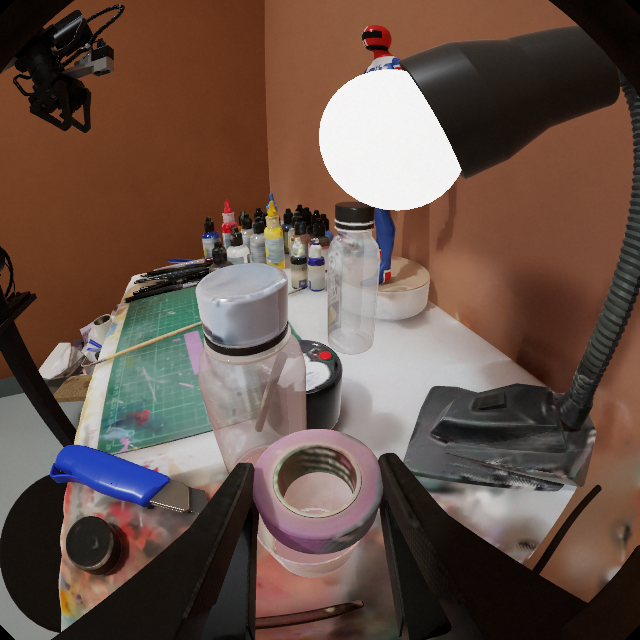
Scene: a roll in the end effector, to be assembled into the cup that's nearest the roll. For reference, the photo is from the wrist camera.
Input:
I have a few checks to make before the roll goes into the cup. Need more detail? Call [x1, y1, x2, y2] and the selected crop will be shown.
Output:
[160, 400, 400, 640]
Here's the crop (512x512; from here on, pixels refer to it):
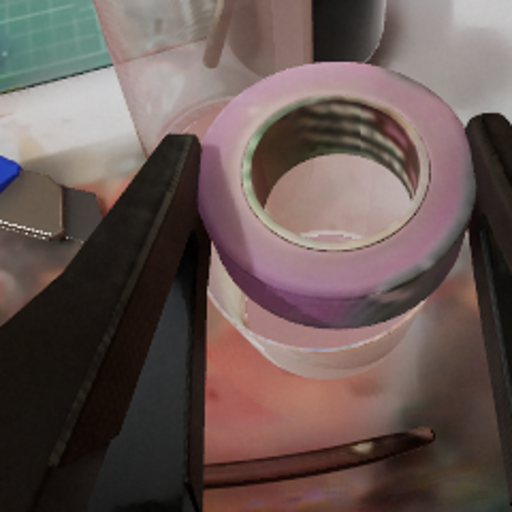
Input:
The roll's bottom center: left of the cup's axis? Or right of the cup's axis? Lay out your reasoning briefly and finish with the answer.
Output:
Bottom at (338, 214), cup at (318, 235)
Gap along the axis ≈ 32.4 mm
Pushed straight in, it lands at (341, 275)
Its miss has a component of 19.5 px right
Scale that way ≈ 4.73 px/mm
Offset = 19.5 / 4.73 = 4.1 mm
So: right
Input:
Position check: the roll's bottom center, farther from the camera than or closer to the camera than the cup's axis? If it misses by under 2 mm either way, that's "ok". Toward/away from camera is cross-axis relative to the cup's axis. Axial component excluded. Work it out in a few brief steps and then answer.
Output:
Bottom at (338, 214), cup at (318, 235)
Gap along the axis ≈ 32.4 mm
Pushed straight in, it lands at (341, 275)
Its miss has a component of 41.1 px closer to the camera
Scale that way ≈ 4.11 px/mm
Offset = 41.1 / 4.11 = 10.0 mm
So: closer
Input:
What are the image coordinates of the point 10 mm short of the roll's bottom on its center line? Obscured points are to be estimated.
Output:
(336, 188)
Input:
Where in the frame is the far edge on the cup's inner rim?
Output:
(310, 136)
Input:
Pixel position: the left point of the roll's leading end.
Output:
(213, 220)
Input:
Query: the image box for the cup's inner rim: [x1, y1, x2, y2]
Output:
[197, 136, 440, 347]
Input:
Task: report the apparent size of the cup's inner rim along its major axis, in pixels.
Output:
245
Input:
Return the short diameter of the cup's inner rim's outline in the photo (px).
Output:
210
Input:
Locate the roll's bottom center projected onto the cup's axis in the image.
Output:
(310, 167)
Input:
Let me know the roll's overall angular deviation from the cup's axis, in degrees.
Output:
1
